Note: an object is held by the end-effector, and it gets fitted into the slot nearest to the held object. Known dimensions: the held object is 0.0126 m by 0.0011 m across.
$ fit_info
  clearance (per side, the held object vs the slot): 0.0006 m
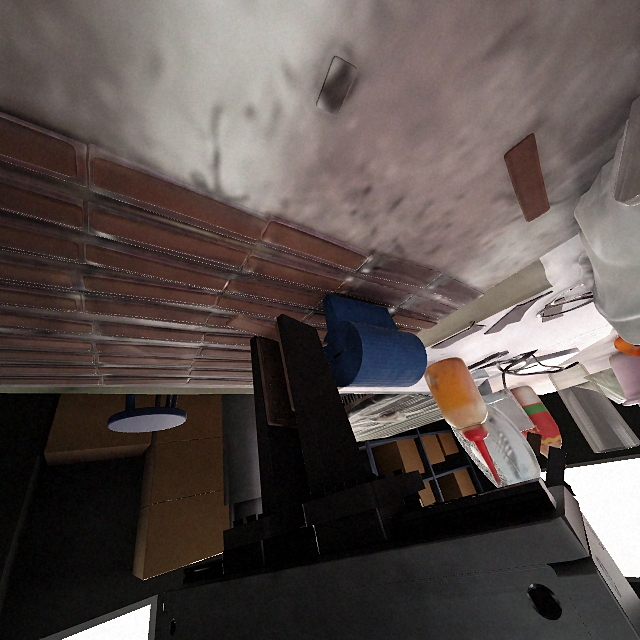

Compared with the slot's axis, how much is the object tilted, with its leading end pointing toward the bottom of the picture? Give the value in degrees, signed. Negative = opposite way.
7
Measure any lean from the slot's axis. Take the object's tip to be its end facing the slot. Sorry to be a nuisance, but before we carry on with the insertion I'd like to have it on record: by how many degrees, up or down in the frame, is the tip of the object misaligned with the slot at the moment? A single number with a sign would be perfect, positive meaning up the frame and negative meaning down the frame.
-7°
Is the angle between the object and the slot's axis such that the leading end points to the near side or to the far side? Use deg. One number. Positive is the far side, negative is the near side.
15
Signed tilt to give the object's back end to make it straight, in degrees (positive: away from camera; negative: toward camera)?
+15°
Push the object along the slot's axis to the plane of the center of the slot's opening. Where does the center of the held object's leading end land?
(336, 349)
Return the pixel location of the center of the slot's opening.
(339, 353)
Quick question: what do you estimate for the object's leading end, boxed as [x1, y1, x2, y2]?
[314, 343, 328, 350]
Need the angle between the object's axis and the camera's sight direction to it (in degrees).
41
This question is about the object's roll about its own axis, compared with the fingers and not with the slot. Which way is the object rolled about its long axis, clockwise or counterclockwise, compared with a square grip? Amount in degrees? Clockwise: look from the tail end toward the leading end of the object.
9° clockwise
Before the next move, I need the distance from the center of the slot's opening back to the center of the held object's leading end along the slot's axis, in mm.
12
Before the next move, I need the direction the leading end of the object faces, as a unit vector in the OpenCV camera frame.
[0.63, 0.27, 0.73]
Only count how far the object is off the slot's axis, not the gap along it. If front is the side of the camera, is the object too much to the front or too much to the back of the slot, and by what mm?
Too much to the back, 4 mm.
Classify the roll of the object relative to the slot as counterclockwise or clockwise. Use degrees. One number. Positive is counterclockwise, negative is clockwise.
-5
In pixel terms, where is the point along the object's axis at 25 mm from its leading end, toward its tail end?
(293, 338)
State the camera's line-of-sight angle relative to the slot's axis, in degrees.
51
